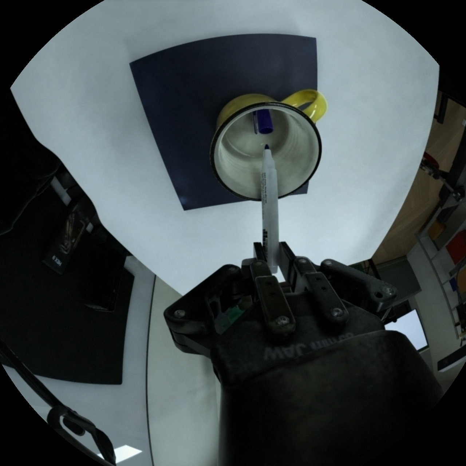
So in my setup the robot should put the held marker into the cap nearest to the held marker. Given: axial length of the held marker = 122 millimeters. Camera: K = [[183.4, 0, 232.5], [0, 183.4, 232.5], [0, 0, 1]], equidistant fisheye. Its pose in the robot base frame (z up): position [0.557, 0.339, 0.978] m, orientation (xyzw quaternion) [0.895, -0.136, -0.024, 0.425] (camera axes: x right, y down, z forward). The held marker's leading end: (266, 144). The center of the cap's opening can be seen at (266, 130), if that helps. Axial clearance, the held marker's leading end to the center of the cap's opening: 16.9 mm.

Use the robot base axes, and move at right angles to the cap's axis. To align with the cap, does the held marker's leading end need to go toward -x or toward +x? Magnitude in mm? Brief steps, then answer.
Move to the right ≈ 1.9 mm, along [0.99, -0.02, 0.16]
Move away from the viewer ≈ 3.5 mm, along [0.09, -0.75, -0.65]
x: 1.9 × 0.99 + 3.5 × 0.09 = 2.2 mm
Answer: 2.2 mm +x
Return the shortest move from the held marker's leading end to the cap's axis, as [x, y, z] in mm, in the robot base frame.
[2.2, -2.7, -2.0]
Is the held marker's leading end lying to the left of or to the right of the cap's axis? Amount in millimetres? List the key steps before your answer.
Leading end at (266, 144), cap at (266, 130)
Gap along the axis ≈ 16.9 mm
Pushed straight in, it lands at (264, 129)
Its miss has a component of 1.8 px to the left
Scale that way ≈ 0.99 px/mm
Offset = 1.8 / 0.99 = 1.8 mm
Answer: 1.8 mm left
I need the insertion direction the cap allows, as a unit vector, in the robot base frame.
[0.14, 0.66, -0.74]
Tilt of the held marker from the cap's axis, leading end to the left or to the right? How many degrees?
4° right
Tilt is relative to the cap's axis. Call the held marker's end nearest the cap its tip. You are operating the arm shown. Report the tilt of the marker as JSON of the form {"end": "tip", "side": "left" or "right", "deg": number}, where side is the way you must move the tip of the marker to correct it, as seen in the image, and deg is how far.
{"end": "tip", "side": "left", "deg": 4}
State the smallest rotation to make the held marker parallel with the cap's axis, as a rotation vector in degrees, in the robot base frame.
[4, 3, 3]
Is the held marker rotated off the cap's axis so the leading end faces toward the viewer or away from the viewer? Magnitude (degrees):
5° away
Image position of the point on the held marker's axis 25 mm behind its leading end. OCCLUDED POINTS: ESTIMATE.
(268, 167)
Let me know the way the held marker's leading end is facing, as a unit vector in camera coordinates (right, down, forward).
[-0.01, -1.00, 0.02]
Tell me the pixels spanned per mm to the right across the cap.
1.0
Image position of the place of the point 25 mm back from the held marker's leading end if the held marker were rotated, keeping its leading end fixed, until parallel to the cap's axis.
(270, 167)
